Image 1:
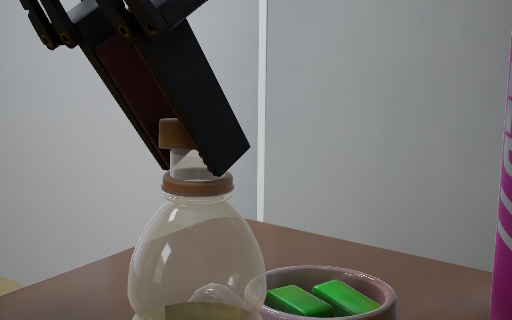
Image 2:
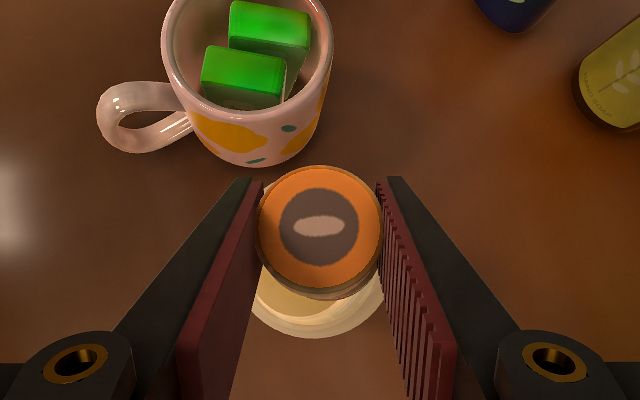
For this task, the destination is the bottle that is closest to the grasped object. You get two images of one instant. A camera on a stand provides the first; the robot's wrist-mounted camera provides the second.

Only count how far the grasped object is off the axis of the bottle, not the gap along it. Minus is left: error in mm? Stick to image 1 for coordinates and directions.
-2 mm
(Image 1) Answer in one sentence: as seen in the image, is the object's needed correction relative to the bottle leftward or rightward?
Its needed correction is rightward.
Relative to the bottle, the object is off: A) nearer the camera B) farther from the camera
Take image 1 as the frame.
B
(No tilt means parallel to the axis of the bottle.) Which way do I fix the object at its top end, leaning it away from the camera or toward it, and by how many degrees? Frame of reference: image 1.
Toward the camera, 8°
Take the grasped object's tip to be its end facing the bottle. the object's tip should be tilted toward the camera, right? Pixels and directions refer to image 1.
no
